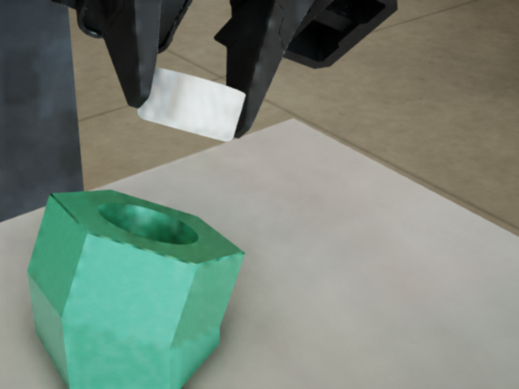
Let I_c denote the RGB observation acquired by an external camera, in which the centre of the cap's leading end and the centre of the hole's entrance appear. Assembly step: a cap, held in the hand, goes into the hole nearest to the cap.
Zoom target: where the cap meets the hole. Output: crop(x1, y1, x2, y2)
crop(20, 60, 250, 290)
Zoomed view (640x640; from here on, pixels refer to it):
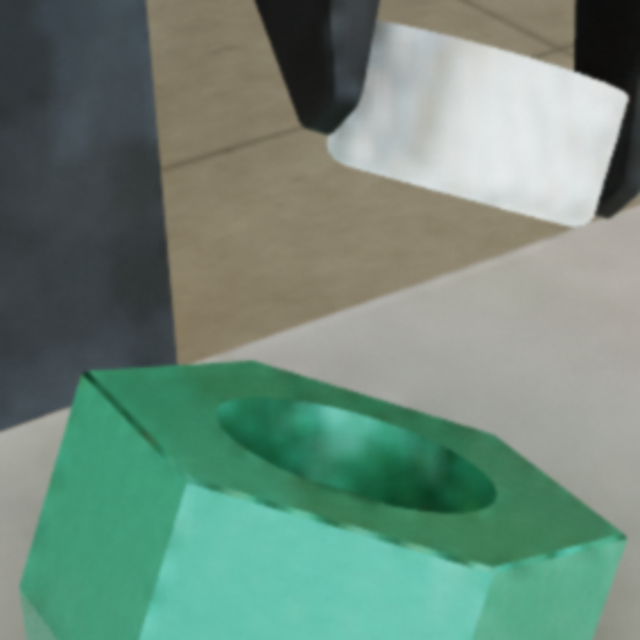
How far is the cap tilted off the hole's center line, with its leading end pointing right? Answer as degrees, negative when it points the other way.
2.9
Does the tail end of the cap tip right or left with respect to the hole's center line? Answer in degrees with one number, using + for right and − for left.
-2.9
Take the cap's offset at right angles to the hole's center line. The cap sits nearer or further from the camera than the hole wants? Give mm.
Further, 8.4 mm.
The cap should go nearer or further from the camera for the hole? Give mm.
Nearer, 8.4 mm.
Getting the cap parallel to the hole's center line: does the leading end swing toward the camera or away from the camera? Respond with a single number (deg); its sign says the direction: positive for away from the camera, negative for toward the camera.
8.4
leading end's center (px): (459, 196)
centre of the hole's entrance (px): (360, 453)
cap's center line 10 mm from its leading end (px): (478, 125)
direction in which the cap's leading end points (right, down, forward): [-0.26, 0.96, 0.05]
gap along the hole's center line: 36.7 mm
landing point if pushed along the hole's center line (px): (379, 442)
